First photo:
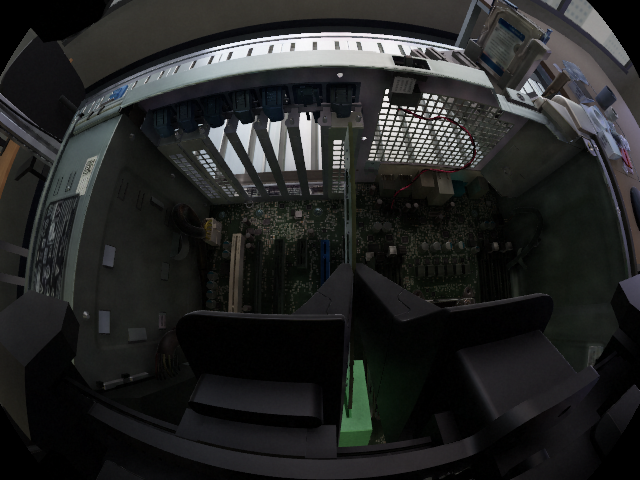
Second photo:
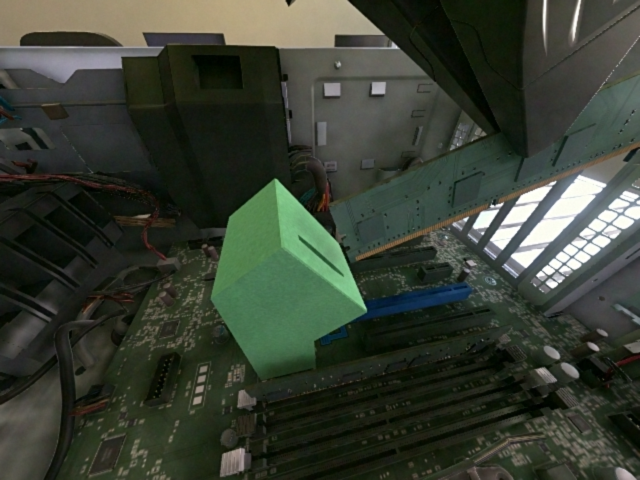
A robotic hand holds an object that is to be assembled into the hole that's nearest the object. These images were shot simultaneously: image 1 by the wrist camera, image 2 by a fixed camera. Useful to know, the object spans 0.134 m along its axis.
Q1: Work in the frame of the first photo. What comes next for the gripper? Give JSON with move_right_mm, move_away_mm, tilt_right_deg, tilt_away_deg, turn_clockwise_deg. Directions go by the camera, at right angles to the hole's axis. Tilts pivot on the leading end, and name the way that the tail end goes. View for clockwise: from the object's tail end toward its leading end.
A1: {"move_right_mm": -0.2, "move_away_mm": 4.0, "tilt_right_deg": 2, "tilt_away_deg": -16, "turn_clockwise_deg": 0}
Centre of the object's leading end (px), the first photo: (347, 391)
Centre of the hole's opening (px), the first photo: (347, 395)
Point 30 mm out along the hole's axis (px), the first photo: (349, 364)
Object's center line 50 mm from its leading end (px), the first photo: (350, 310)
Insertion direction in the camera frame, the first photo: [0.02, 0.94, 0.35]
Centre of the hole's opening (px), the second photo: (323, 258)
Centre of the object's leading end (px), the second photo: (340, 238)
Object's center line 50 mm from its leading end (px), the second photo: (471, 183)
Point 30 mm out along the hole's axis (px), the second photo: (390, 214)
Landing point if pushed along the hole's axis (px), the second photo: (318, 253)
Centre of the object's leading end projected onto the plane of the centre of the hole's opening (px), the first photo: (347, 400)
